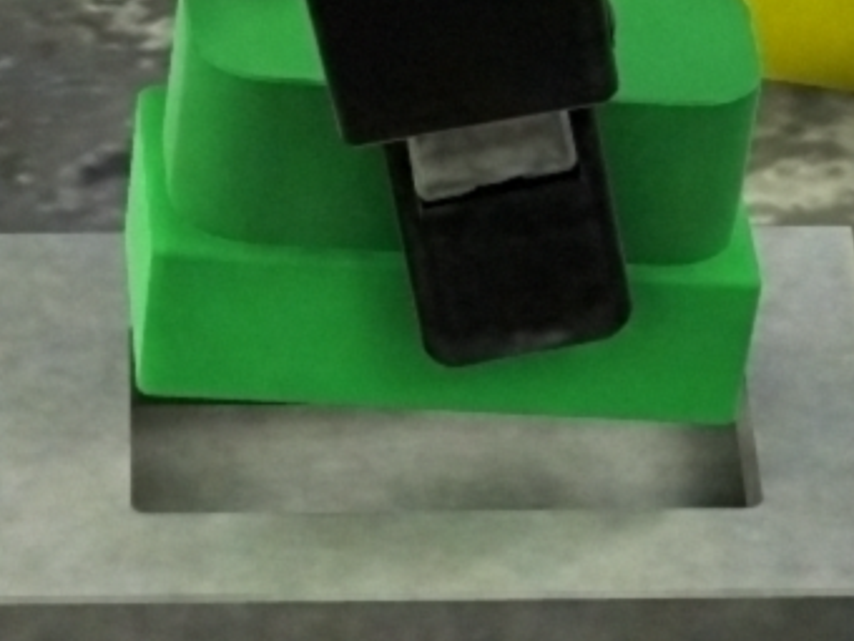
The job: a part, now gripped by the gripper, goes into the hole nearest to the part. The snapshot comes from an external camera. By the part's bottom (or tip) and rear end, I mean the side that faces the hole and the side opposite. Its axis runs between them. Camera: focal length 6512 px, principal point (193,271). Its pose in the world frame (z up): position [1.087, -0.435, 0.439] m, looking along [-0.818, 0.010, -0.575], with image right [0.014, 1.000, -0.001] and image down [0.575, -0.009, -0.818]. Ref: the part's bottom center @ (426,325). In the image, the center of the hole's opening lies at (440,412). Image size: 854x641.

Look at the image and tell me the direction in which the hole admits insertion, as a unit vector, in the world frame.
[0.00, 0.00, -1.00]
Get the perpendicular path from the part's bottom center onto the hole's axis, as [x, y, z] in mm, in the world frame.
[-1.3, 1.8, 0.0]
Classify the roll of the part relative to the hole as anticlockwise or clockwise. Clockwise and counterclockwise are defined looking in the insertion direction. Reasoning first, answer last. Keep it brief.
Across its bottom, its midline runs from (130,309) to (719,340)
Matched to the hole, that would run from (130,303) to (720,347)
So it's rolled about 2° anticlockwise
Answer: anticlockwise
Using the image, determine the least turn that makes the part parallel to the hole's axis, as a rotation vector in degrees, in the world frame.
[6, 1, 0]
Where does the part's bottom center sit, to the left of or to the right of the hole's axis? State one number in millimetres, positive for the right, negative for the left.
-1.7
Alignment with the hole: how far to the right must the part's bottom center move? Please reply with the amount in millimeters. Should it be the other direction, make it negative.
1.7
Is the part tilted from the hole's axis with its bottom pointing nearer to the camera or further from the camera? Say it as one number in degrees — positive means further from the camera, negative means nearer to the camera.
-1
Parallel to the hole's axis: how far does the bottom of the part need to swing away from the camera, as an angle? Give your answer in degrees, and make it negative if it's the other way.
1
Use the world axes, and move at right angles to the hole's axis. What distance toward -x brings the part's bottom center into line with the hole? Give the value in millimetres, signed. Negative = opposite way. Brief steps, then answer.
Move to the right ≈ 1.7 mm, along [0.06, 1.00, 0.00]
Move further from the camera ≈ 1.4 mm, along [-1.00, 0.06, 0.00]
x: 1.7 × 0.06 + 1.4 × -1.0 = -1.3 mm
Answer: 1.3
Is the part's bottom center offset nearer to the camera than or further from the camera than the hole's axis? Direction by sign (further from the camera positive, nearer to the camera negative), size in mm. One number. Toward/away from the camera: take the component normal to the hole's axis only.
-1.4
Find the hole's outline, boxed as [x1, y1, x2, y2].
[129, 315, 764, 513]
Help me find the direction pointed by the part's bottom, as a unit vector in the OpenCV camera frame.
[-0.10, 0.82, 0.56]
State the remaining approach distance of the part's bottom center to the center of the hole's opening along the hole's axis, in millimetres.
12.5 mm
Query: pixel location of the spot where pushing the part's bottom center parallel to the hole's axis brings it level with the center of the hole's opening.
(424,420)
